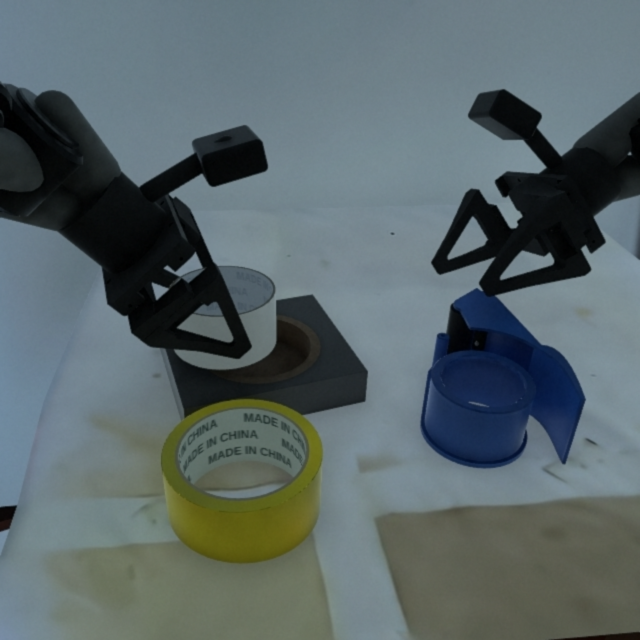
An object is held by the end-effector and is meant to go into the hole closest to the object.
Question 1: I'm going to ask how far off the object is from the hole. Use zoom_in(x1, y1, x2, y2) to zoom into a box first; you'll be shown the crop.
zoom_in(90, 170, 430, 510)
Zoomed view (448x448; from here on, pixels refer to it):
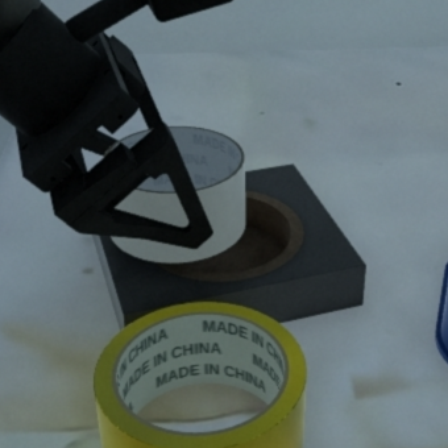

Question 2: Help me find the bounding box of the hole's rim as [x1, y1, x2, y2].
[152, 195, 290, 273]

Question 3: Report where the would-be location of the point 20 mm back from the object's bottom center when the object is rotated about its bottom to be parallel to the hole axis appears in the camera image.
(176, 195)

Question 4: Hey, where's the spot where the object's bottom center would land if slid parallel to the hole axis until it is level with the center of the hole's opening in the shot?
(178, 228)

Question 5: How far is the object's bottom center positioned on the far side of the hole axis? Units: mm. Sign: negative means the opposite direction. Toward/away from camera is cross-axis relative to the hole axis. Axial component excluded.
6

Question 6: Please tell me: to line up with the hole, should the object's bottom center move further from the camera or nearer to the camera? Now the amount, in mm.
nearer, 6 mm

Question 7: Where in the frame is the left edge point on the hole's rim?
(152, 234)

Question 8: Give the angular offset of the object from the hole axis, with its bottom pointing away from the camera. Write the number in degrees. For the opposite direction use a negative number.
-1

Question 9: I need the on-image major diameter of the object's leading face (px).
136 px

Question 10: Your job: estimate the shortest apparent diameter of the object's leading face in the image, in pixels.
73 px

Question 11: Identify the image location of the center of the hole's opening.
(222, 231)

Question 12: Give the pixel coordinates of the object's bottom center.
(177, 223)

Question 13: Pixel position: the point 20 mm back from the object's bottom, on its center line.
(176, 195)

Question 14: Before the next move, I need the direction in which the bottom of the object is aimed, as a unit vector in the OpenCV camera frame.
[-0.03, 0.85, 0.52]

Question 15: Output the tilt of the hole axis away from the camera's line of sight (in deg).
56 degrees
